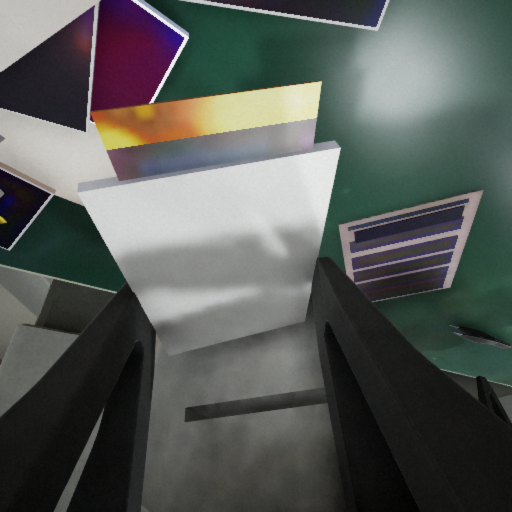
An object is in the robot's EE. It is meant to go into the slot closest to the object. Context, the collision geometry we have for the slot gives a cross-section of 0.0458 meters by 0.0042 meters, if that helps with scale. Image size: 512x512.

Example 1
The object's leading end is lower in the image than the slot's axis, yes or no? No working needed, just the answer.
No

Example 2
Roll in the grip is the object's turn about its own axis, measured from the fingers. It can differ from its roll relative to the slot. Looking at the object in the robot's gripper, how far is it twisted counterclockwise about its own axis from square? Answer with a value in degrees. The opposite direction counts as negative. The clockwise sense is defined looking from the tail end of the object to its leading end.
11

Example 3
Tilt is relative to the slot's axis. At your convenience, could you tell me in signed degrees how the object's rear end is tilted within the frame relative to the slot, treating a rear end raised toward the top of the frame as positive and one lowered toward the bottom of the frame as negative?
+4°

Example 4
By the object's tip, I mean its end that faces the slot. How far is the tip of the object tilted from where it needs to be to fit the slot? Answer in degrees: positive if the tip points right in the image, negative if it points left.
-18°

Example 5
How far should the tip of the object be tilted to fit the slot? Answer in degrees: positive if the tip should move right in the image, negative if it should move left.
+18°

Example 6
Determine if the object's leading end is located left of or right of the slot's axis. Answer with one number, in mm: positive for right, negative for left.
-3

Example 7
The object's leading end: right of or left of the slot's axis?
Left

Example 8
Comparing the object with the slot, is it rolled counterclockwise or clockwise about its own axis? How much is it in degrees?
Counterclockwise, 12 degrees

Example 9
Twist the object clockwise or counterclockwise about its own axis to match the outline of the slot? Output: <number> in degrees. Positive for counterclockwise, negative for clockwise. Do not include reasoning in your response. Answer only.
-12
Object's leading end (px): (238, 334)
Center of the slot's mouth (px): (254, 405)
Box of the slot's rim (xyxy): [184, 386, 332, 422]
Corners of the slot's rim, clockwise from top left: (185, 407), (329, 386), (332, 402), (184, 422)
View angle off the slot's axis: 21 degrees
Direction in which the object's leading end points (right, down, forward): [0.01, 0.64, 0.77]
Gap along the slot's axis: 7 mm
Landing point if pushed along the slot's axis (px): (245, 342)
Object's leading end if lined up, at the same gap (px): (246, 400)
